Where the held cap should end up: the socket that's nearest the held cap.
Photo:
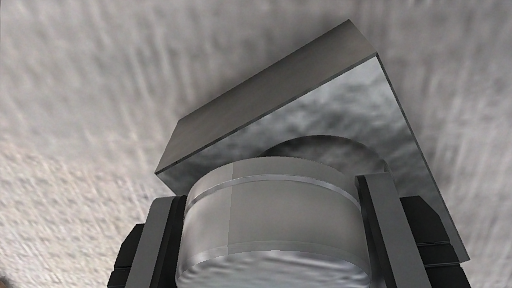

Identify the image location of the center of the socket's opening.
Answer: (314, 202)

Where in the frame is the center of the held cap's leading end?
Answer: (272, 209)

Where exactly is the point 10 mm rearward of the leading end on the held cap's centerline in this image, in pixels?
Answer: (273, 249)

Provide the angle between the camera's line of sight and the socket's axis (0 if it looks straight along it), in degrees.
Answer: 44

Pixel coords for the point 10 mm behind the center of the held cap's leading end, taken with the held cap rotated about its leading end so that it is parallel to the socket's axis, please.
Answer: (273, 242)

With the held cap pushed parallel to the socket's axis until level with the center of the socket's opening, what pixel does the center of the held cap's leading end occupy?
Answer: (272, 175)

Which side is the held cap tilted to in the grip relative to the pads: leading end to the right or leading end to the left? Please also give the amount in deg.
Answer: 0°

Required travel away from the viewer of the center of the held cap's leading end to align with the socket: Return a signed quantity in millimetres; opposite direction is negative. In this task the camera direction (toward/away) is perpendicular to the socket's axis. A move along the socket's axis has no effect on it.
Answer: 11.2

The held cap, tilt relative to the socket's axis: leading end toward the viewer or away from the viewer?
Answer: toward

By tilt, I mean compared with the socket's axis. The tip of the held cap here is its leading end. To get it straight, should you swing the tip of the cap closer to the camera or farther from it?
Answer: farther

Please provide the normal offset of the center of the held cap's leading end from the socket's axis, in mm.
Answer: 15.7

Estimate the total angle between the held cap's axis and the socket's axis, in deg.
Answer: 16
